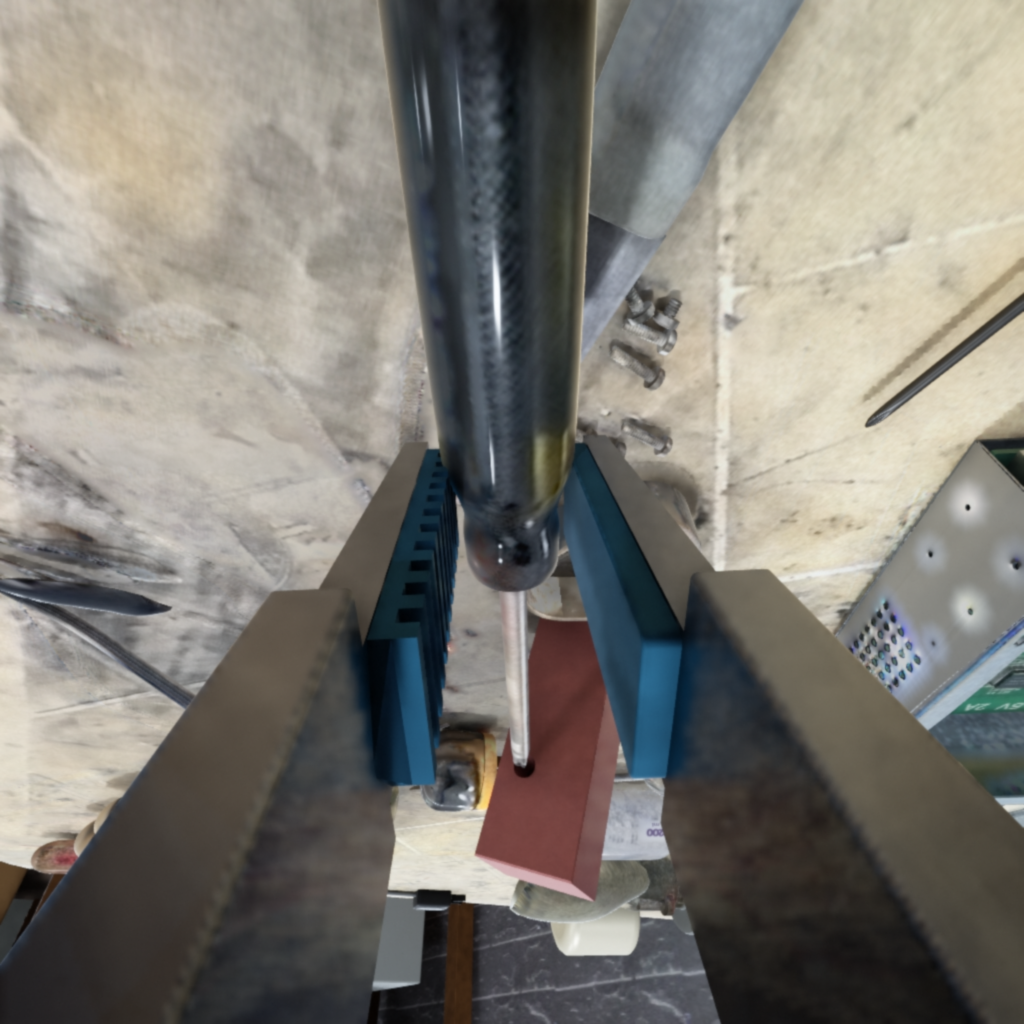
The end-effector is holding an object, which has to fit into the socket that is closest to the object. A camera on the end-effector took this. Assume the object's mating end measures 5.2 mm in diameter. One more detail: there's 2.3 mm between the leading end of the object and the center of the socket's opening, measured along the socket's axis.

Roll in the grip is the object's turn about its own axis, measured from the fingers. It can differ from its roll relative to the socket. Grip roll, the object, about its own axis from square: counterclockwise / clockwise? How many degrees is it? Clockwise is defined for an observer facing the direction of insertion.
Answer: 18.2 degrees clockwise
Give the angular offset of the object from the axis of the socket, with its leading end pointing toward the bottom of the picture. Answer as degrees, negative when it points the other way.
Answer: 0.6
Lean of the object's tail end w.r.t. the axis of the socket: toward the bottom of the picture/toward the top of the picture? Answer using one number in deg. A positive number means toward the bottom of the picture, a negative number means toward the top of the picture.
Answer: -0.6
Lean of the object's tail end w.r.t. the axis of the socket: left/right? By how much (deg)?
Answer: 17.0 degrees right
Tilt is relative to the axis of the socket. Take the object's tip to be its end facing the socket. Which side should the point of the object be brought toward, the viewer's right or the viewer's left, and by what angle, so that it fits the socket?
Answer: The viewer's right, 17.0°
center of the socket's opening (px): (524, 765)
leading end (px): (521, 764)
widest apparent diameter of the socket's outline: 24 px
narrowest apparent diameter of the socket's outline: 21 px
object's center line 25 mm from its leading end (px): (520, 730)
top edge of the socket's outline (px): (524, 753)
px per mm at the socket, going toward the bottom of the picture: 3.4
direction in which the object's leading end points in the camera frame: [0.03, 0.69, 0.72]
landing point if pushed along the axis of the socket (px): (523, 766)
